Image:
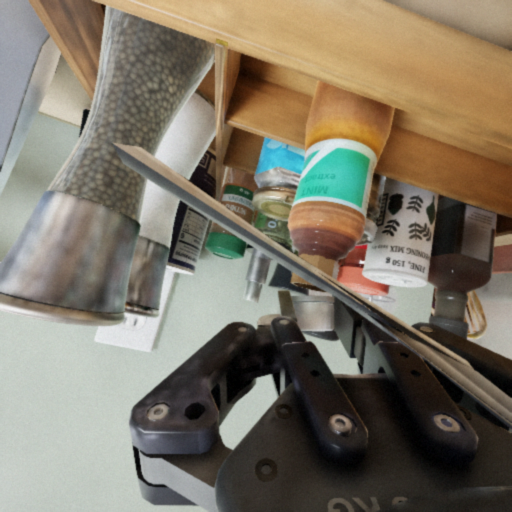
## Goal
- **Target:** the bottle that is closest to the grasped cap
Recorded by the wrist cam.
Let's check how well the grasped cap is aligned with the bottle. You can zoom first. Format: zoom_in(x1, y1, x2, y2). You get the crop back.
zoom_in(260, 260, 360, 360)
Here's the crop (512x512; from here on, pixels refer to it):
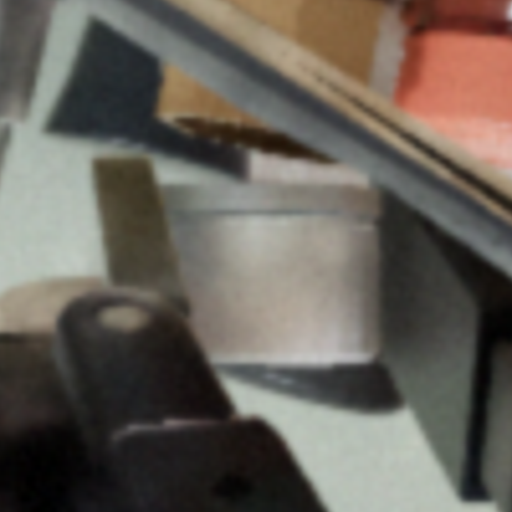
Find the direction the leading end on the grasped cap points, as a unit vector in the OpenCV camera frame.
[0.01, -0.97, 0.22]
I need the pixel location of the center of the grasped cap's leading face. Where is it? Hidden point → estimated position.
(251, 191)
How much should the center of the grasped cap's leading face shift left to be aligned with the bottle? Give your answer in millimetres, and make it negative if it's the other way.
-0.3
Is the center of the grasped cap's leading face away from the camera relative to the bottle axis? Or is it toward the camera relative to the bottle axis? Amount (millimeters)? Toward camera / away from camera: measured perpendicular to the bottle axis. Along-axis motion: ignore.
Unclear from this view: somewhere between 5.0 mm away and 25.0 mm away. A closer look or another angle would help.
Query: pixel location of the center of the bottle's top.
(264, 141)
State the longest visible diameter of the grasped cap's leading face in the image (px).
256 px
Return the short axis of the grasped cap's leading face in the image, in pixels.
19 px
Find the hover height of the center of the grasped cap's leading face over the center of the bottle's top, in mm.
4.6 mm
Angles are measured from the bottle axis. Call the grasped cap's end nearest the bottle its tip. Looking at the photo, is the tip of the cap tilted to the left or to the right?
To the left.
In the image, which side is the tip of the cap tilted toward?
Left
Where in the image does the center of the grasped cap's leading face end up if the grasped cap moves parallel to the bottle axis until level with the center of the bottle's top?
(259, 153)
